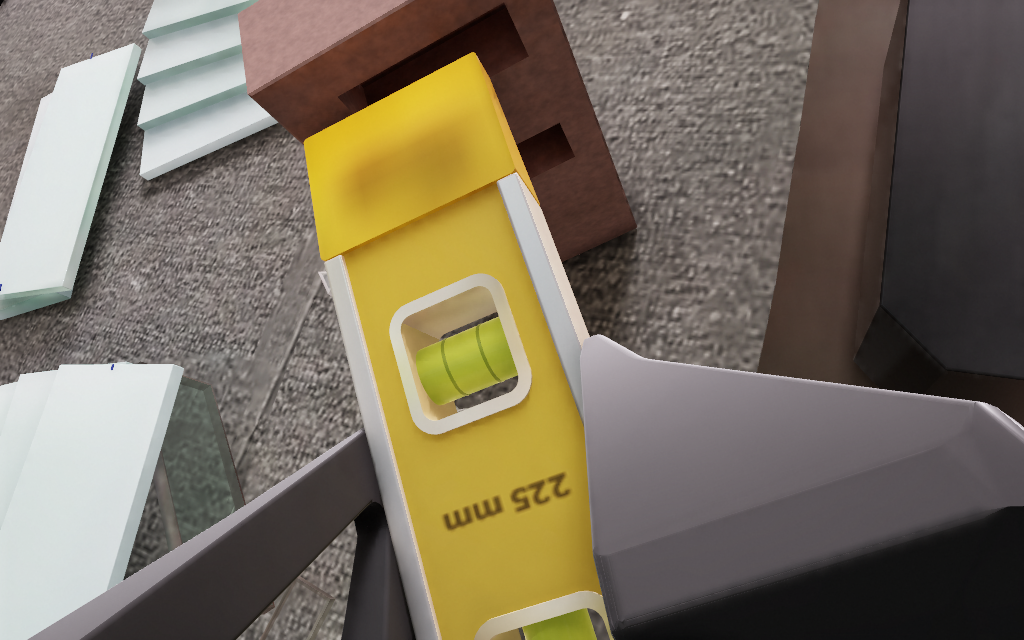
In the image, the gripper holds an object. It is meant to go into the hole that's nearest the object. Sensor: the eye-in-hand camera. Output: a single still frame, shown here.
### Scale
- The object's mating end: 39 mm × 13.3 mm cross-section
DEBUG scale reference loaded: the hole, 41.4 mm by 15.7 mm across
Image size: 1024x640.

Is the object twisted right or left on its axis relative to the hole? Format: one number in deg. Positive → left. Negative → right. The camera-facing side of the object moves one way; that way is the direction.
-1
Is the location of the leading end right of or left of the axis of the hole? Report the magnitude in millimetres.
left, 10.0 mm
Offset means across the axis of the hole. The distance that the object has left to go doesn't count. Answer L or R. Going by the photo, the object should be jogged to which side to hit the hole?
R
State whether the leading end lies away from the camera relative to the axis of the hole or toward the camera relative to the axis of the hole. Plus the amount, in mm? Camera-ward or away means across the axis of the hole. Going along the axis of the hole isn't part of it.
toward, 8.2 mm
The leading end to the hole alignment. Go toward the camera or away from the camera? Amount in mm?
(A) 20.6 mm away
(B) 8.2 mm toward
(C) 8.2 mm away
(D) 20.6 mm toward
C
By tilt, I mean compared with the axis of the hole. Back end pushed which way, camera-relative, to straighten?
Toward the camera.
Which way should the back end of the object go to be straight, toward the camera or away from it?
Toward the camera, by 9°.
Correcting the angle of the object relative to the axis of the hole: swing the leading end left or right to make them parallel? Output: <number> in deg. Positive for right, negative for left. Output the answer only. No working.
1
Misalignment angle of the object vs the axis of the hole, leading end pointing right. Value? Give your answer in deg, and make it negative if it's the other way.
-1
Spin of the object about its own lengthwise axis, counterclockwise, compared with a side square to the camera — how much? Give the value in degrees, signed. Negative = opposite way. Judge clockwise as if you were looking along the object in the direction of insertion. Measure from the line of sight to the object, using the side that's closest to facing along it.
17
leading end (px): (395, 107)
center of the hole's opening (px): (434, 76)
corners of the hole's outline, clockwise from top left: (337, 96), (504, 2), (528, 56), (376, 139)
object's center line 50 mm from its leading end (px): (465, 331)
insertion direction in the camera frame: [-0.28, -0.85, 0.45]
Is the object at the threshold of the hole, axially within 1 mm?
no
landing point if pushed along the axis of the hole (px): (381, 58)
